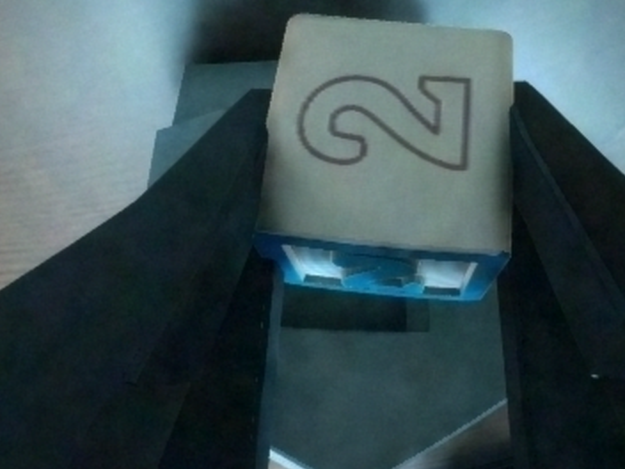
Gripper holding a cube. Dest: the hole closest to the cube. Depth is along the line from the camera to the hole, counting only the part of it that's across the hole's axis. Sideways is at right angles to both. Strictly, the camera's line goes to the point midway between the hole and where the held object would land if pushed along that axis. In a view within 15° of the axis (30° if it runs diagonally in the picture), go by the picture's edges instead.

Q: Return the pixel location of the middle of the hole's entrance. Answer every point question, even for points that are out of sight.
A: (350, 257)

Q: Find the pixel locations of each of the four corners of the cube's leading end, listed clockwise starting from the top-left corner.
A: (308, 108), (486, 124), (478, 302), (278, 282)

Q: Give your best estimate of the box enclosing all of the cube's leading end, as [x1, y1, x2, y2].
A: [278, 108, 486, 302]

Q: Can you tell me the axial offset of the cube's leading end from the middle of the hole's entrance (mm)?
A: 36.4

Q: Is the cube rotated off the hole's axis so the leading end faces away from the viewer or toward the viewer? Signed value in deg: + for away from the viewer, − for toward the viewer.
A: +10

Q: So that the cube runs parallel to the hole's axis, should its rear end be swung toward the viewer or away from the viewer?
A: away

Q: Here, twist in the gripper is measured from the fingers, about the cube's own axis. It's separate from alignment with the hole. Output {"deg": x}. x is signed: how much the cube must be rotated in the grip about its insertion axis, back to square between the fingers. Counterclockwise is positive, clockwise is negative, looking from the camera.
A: {"deg": 7}

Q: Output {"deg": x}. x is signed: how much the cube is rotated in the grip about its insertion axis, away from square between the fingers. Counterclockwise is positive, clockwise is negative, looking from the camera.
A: {"deg": -7}

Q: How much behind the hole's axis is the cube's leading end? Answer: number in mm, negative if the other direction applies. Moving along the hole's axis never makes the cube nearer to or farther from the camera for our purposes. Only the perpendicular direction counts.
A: -2.5

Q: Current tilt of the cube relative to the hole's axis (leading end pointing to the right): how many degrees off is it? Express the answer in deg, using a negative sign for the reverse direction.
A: +9

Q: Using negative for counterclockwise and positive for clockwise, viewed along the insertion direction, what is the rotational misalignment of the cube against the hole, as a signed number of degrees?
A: +7°

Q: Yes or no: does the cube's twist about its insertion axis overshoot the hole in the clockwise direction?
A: Yes
